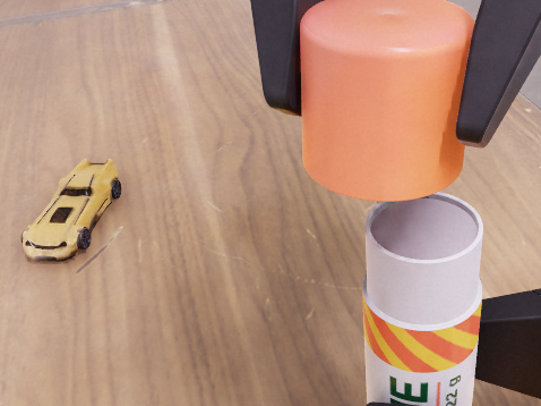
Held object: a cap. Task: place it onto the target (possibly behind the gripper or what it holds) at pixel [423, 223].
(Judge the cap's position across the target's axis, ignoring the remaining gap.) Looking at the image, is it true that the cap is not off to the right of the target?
Yes

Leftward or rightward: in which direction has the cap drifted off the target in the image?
Leftward

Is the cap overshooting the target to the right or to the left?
left

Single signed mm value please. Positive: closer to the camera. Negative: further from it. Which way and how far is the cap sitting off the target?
14.7

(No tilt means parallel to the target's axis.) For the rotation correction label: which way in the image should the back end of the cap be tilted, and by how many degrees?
Left, 3°

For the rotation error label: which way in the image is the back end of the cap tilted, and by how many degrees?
Right, 3°

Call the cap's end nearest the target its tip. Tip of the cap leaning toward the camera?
Yes

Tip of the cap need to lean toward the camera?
No

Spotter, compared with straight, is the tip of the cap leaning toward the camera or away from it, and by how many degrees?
Toward the camera, 2°
